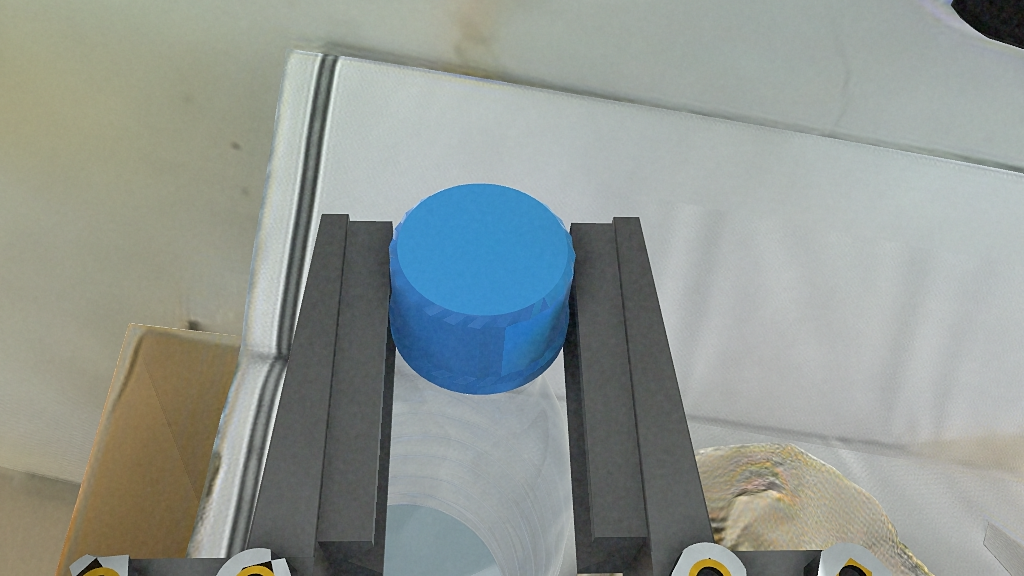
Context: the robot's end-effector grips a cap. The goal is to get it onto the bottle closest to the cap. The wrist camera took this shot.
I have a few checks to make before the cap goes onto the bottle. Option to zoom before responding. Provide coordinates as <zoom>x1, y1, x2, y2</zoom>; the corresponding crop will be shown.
<zoom>350, 160, 670, 480</zoom>
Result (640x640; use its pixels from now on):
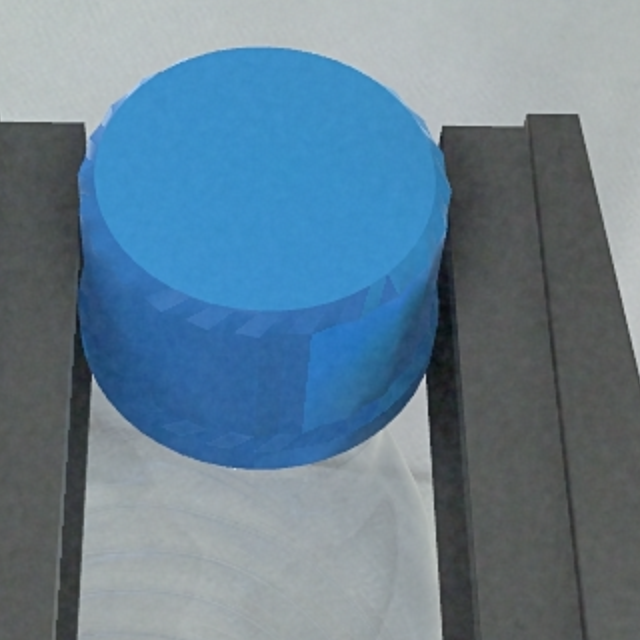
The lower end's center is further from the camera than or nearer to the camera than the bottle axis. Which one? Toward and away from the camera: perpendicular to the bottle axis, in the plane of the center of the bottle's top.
nearer
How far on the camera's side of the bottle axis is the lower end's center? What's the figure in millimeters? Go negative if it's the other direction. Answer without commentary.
2.0
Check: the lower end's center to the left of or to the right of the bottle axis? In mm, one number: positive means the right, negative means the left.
-2.0
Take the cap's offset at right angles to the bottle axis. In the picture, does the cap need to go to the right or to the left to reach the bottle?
It needs to go to the right.
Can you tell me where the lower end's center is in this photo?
(258, 314)
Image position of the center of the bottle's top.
(268, 355)
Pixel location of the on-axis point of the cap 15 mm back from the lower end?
(263, 215)
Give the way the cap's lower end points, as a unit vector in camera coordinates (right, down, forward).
[-0.06, 0.59, 0.80]
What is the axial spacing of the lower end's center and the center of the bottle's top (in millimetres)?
9.1
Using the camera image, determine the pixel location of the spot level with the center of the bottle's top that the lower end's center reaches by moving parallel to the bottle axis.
(244, 366)
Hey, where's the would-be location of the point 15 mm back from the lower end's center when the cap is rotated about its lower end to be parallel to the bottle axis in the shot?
(285, 218)
